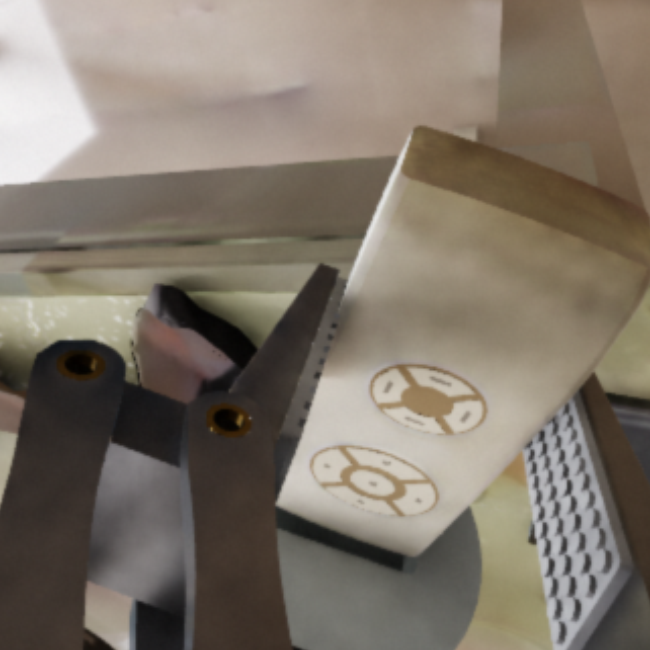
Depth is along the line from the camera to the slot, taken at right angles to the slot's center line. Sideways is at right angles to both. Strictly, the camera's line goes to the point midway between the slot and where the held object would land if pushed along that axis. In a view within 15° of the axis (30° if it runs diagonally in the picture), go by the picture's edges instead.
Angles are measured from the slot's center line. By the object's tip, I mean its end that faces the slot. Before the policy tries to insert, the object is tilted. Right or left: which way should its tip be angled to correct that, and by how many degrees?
Right, 3 degrees
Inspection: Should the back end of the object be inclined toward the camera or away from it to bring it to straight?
The back end should be inclined 6° away from the camera.
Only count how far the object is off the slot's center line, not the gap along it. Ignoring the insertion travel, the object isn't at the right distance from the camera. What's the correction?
Bring it closer to the camera.
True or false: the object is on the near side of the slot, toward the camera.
False
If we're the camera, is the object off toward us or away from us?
away from us
